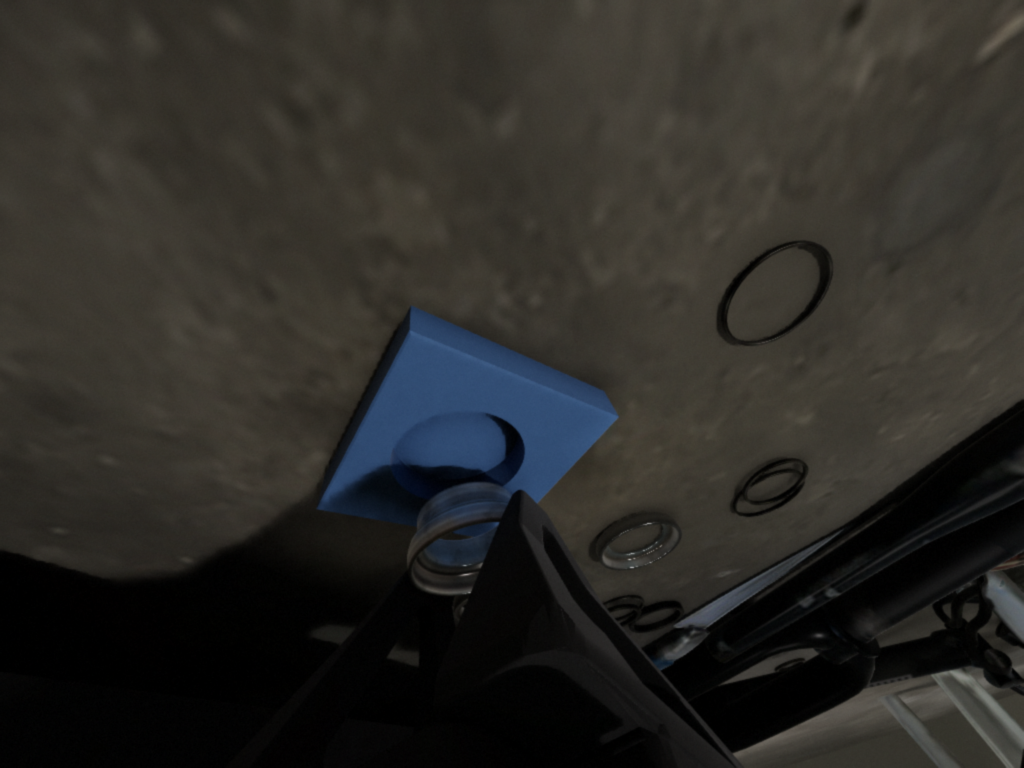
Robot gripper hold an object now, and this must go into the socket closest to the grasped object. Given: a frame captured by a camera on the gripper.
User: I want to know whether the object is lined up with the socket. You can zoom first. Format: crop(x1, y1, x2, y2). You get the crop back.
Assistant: crop(340, 310, 600, 570)
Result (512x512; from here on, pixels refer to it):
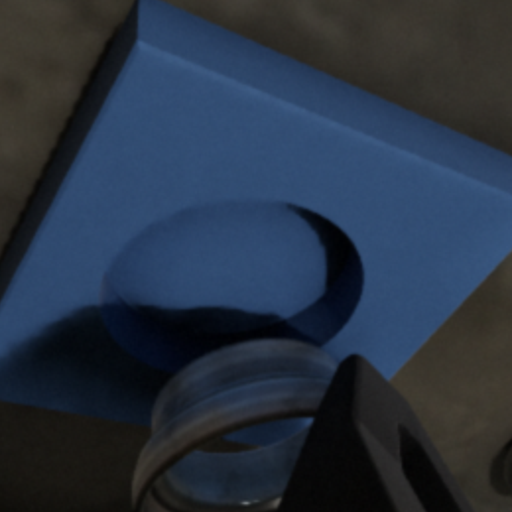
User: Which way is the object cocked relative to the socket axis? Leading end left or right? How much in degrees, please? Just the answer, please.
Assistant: Left, 5 deg
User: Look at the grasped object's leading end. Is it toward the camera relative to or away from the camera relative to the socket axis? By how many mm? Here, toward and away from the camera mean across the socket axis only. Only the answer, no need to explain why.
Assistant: Away, 18 mm
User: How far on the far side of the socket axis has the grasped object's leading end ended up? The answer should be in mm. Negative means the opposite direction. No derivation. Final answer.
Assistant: 18
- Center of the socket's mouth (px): (235, 297)
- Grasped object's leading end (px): (249, 400)
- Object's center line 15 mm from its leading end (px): (265, 479)
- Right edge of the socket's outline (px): (363, 280)
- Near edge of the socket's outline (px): (225, 199)
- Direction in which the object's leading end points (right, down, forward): [-0.26, -0.59, 0.76]
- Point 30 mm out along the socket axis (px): (251, 459)
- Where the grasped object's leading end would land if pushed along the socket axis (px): (245, 360)
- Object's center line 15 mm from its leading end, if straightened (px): (257, 481)
